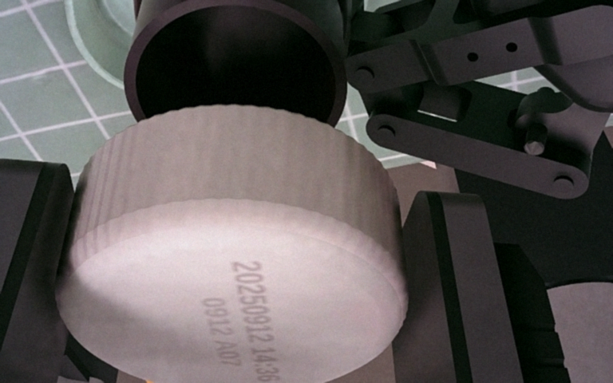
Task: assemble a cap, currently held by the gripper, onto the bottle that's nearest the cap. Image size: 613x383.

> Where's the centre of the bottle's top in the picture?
[236, 94]

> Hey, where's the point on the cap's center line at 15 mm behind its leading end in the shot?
[234, 319]

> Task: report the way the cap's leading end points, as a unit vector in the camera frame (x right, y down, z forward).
[-0.02, -0.77, 0.63]

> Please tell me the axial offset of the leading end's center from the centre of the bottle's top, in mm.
25.8 mm

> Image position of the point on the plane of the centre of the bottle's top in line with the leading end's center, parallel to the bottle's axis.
[248, 96]

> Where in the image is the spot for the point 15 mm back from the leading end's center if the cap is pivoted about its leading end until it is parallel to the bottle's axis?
[234, 314]

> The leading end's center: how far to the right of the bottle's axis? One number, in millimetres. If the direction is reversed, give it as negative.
+1.8

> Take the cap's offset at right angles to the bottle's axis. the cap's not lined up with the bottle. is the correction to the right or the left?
to the left

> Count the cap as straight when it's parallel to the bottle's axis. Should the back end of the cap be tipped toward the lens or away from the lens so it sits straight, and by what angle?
Toward the lens, 5.0°

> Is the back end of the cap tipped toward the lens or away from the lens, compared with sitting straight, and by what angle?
Away from the lens, 5.0°

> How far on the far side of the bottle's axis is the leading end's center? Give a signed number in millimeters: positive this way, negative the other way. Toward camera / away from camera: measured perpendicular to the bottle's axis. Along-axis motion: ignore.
+0.3

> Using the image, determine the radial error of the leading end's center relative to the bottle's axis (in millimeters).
1.8 mm
